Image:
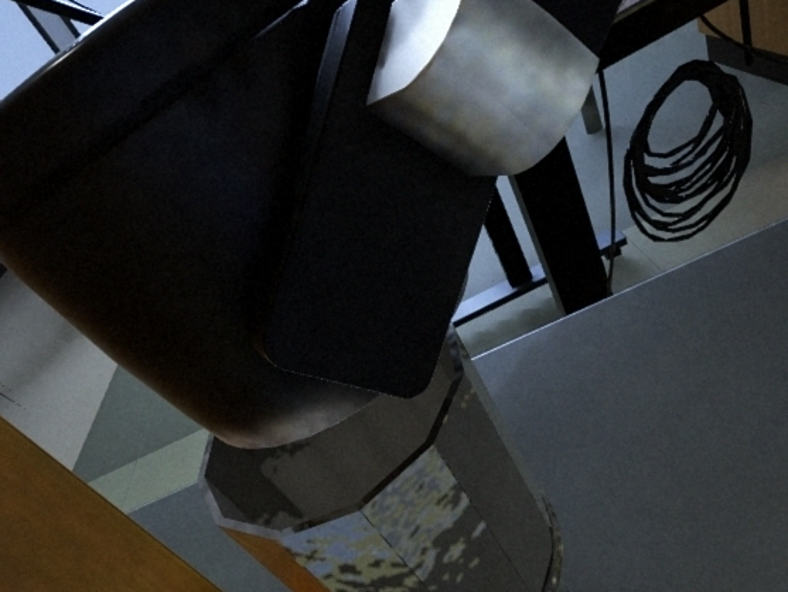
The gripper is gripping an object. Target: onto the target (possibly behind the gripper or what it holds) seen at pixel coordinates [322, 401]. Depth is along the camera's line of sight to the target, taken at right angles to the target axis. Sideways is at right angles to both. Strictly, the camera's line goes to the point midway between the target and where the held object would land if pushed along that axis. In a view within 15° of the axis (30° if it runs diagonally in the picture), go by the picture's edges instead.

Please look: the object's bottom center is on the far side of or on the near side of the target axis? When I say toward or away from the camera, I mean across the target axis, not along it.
far side

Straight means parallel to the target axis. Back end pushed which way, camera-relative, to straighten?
Toward the camera.

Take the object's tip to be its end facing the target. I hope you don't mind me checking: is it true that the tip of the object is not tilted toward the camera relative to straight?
No

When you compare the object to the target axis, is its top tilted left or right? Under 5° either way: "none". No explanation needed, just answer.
none

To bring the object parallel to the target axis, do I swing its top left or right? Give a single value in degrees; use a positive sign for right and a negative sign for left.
+2

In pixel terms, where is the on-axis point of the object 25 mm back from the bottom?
(241, 212)

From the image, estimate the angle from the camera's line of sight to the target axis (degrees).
55

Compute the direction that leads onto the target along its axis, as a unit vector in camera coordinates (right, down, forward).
[0.46, 0.69, 0.56]

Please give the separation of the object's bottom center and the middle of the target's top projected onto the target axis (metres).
0.0062

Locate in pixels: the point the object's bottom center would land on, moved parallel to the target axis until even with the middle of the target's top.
(350, 357)

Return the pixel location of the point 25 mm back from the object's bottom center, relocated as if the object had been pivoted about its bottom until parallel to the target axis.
(249, 210)
